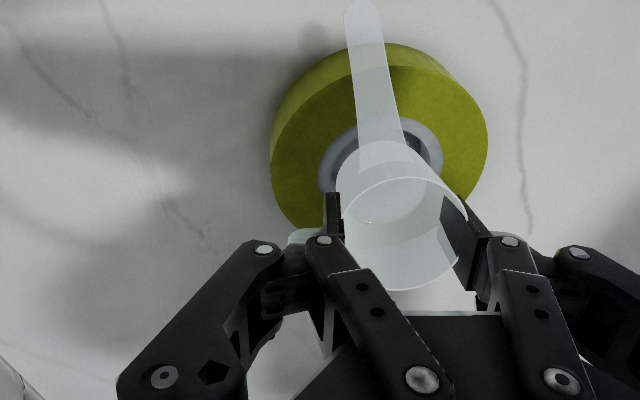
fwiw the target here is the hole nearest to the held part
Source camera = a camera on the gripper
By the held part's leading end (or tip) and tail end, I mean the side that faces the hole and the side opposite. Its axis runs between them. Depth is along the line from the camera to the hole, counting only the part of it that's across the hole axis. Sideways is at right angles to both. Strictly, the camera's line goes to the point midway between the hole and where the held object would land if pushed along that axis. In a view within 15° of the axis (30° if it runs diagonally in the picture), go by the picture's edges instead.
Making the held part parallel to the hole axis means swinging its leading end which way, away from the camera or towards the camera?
towards
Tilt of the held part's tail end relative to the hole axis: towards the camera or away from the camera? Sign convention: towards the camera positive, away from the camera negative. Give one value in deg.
15
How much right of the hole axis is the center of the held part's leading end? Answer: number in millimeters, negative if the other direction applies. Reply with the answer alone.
-1.1
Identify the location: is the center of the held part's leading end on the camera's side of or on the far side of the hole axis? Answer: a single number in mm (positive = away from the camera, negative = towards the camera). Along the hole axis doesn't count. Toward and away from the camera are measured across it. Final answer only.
0.0
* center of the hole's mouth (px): [380, 173]
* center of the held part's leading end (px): [381, 184]
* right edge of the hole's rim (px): [429, 154]
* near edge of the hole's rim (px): [364, 133]
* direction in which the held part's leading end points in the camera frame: [-0.01, -0.43, 0.90]
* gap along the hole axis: 7.9 mm
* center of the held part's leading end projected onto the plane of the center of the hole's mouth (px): [378, 174]
